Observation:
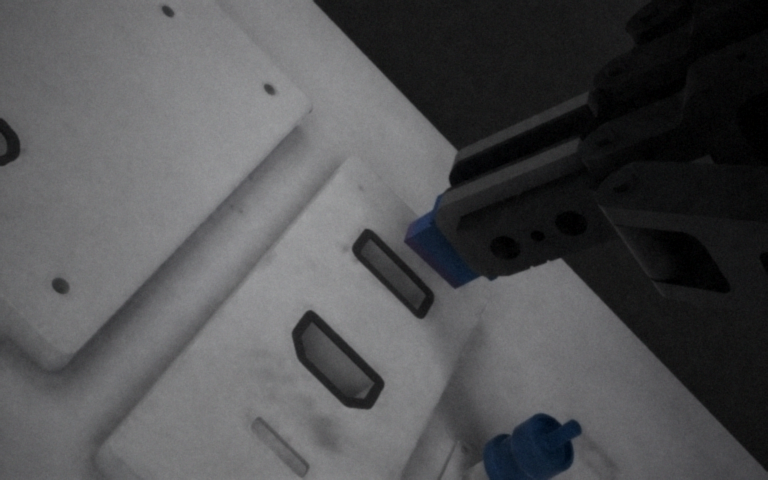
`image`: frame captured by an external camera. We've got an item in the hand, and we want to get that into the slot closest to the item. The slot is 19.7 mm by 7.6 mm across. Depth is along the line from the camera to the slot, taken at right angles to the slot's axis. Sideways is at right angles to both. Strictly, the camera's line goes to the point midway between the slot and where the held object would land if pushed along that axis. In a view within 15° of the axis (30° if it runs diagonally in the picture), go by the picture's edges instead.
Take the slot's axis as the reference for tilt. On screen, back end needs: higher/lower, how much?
Higher, 7°

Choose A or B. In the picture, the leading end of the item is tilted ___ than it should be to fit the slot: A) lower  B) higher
B

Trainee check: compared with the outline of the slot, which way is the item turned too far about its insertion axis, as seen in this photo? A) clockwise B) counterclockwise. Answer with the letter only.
B

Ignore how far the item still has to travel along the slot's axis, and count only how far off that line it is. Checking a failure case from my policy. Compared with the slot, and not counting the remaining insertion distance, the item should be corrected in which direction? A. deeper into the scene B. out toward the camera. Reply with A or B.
B

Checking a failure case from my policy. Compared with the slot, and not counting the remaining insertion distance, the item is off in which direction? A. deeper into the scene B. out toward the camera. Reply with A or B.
A
